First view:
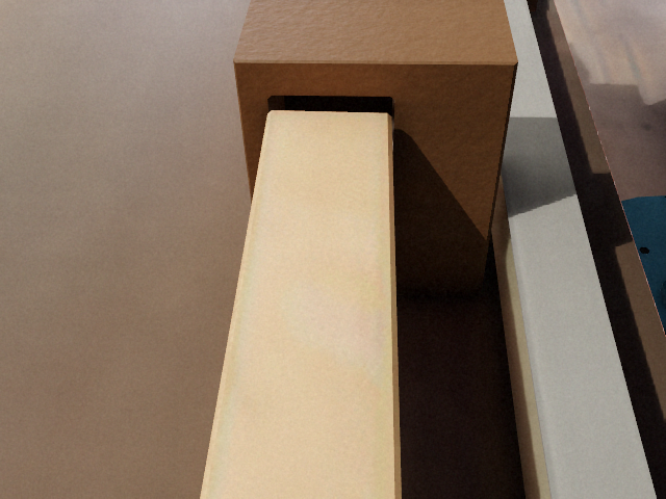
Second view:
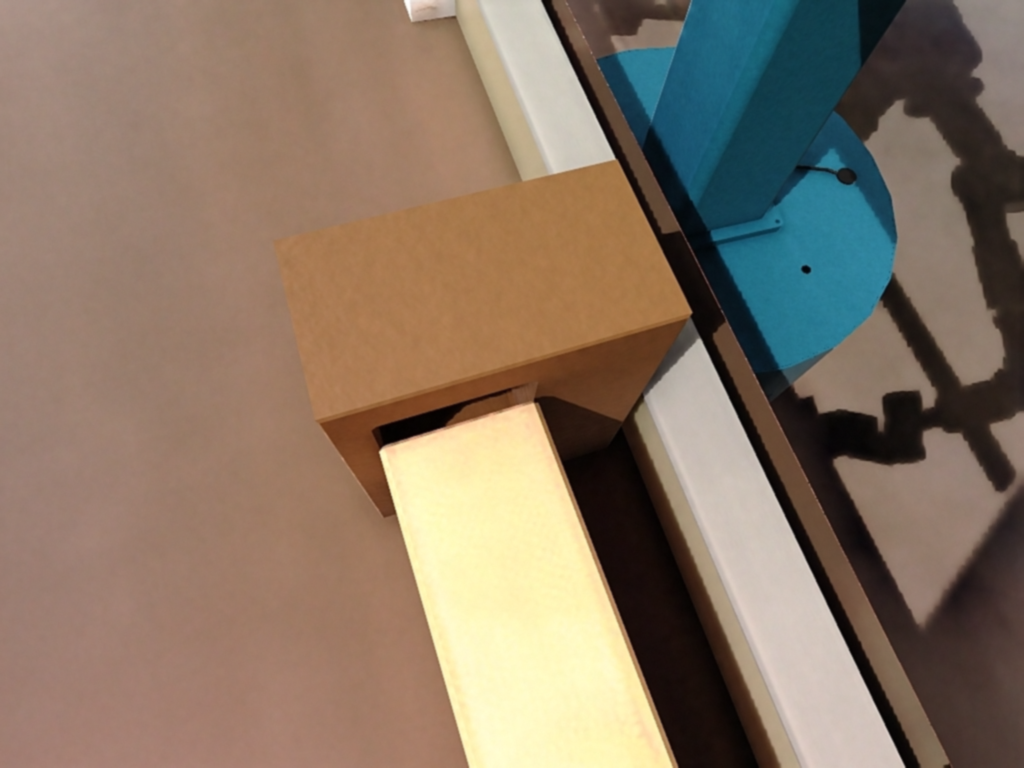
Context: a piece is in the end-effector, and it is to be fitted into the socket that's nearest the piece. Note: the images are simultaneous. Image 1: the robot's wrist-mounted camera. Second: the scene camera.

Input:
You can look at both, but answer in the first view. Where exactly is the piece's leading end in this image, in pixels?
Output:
[329, 160]
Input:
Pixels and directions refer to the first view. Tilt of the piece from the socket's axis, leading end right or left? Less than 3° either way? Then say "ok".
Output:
ok
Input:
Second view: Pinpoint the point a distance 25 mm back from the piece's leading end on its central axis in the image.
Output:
[495, 554]
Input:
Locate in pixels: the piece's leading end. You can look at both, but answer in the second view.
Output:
[459, 445]
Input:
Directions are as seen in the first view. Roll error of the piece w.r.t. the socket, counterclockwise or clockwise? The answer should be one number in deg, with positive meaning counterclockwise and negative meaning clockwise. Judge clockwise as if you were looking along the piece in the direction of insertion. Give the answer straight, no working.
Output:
-1.5
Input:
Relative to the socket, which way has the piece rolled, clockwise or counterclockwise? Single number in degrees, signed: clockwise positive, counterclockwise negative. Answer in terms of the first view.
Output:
1.5
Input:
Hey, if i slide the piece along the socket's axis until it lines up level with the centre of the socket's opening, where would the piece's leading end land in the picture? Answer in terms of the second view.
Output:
[455, 435]
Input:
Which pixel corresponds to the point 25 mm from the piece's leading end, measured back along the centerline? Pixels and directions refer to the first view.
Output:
[325, 219]
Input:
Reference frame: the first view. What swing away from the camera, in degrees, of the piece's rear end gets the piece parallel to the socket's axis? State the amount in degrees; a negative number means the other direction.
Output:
-1.0
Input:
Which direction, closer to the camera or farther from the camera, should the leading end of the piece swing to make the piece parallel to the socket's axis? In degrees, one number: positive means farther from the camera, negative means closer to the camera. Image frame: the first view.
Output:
1.0
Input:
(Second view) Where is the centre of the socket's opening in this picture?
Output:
[458, 431]
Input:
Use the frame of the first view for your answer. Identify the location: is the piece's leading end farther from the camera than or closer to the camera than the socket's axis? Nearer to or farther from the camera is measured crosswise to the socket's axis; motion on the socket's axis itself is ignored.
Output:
farther
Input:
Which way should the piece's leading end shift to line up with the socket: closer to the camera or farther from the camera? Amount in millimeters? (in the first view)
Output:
2.1 mm closer
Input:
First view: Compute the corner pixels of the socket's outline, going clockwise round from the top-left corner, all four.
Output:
[267, 95], [395, 96], [391, 197], [276, 195]
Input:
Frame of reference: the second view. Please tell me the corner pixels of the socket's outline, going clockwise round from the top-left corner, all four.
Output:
[370, 428], [538, 379], [526, 433], [392, 474]
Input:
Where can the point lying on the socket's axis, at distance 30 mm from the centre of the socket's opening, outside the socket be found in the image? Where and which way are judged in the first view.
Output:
[325, 217]
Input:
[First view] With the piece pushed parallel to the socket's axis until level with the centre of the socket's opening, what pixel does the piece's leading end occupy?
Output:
[330, 154]
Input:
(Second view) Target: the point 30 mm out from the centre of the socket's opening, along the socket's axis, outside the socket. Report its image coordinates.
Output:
[500, 563]
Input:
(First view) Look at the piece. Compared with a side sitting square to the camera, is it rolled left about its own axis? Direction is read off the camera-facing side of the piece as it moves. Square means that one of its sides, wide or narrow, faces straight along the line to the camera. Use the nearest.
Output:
yes
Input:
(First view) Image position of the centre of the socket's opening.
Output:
[332, 148]
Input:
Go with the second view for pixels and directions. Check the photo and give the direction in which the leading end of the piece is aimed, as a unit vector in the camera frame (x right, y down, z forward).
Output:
[-0.33, -0.88, 0.33]
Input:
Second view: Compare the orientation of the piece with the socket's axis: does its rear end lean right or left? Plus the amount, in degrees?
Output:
0.8° right
